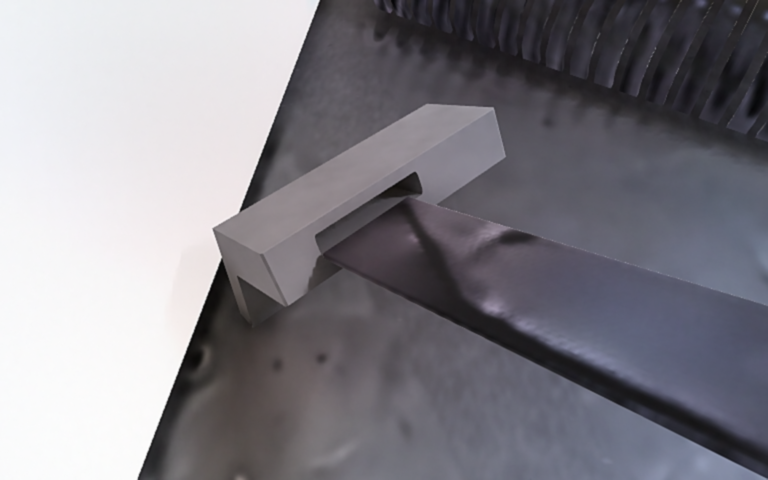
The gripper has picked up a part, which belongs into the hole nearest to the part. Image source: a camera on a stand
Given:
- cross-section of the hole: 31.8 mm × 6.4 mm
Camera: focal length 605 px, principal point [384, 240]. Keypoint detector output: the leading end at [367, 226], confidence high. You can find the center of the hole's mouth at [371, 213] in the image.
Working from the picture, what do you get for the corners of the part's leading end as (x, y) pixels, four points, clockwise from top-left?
[322, 252], [406, 196], [408, 202], [325, 258]
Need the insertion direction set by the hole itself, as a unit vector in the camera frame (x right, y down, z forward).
[-0.59, -0.21, 0.78]
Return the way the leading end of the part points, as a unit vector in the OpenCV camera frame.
[-0.62, -0.25, 0.74]
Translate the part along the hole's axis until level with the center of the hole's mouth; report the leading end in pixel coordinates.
[365, 225]
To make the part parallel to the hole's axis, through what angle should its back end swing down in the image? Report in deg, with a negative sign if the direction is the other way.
-1.5
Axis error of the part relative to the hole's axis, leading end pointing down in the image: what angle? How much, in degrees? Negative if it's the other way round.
-1.5
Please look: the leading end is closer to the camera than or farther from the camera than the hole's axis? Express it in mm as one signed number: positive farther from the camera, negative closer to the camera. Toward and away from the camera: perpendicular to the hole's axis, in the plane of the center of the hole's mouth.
-1
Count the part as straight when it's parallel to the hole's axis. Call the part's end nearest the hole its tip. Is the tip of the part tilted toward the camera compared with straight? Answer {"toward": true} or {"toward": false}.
{"toward": true}
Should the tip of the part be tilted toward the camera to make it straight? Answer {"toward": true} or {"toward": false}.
{"toward": false}
